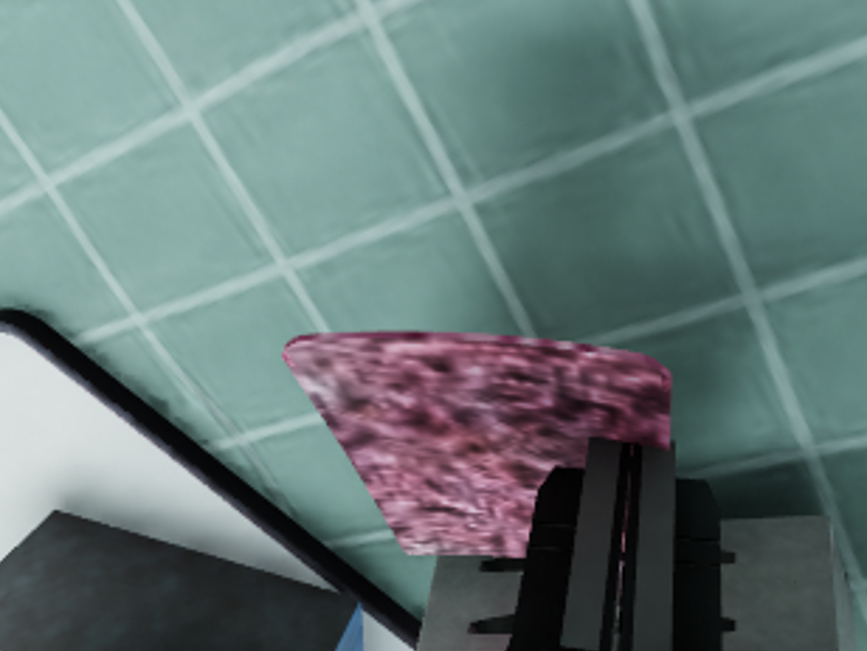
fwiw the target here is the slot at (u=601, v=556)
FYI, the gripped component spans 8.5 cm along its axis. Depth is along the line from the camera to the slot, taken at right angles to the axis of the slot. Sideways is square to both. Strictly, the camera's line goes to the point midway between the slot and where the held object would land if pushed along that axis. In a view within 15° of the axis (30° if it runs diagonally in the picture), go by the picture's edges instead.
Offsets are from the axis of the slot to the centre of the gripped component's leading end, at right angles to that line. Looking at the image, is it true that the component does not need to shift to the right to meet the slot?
No

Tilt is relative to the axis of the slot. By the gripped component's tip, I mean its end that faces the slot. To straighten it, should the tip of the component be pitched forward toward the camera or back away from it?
The tip should be pitched forward toward the camera.

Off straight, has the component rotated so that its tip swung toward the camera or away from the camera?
Away from the camera

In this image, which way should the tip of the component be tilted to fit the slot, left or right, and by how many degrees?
Right, 7.6 degrees

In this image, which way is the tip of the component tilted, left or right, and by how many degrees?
Left, 7.6 degrees

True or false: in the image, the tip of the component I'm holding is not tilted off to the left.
False
